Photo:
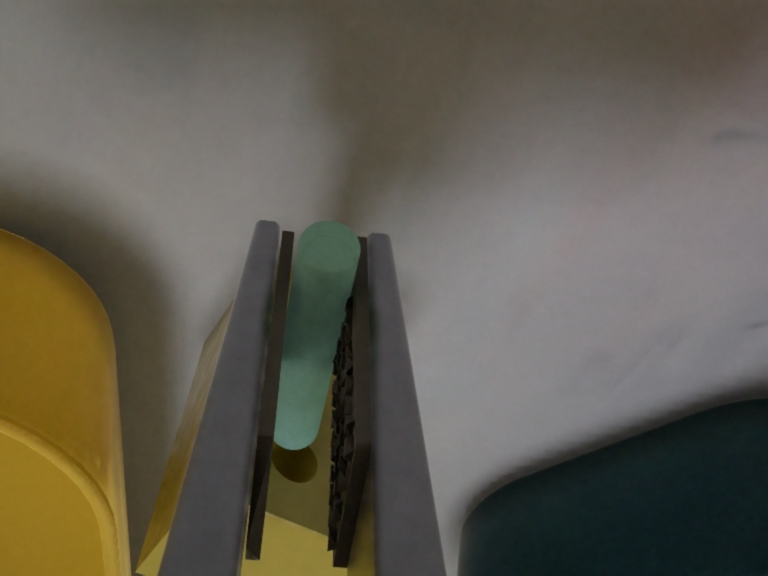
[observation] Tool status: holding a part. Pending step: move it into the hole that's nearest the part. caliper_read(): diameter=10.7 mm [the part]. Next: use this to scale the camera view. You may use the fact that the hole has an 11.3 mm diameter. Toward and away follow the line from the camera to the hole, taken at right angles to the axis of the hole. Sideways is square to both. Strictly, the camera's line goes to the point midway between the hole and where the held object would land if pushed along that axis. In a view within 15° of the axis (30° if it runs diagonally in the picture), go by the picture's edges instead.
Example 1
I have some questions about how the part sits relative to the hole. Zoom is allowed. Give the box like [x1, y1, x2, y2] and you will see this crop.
[180, 300, 430, 550]
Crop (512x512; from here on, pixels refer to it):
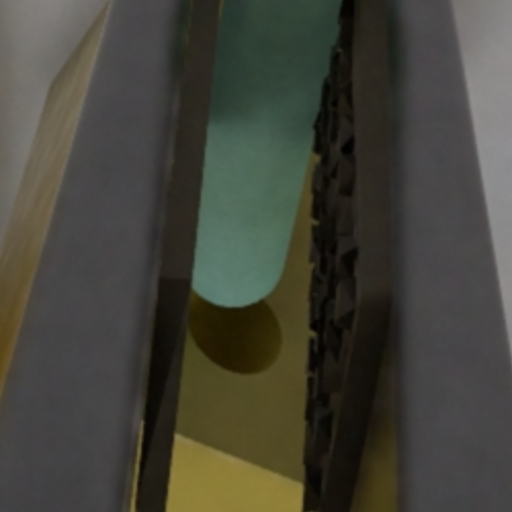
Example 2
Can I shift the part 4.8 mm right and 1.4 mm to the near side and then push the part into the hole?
No. Tilt the part's rear end 10.1° right and 25.6° to the far side, pivoting on its leading end. Then make that move, and push it straight in.
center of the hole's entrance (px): (234, 326)
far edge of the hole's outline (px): (260, 296)
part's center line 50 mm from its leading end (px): (276, 38)
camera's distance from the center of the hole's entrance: 20.1 cm
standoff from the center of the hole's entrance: 5.8 mm
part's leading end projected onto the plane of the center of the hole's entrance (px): (207, 288)
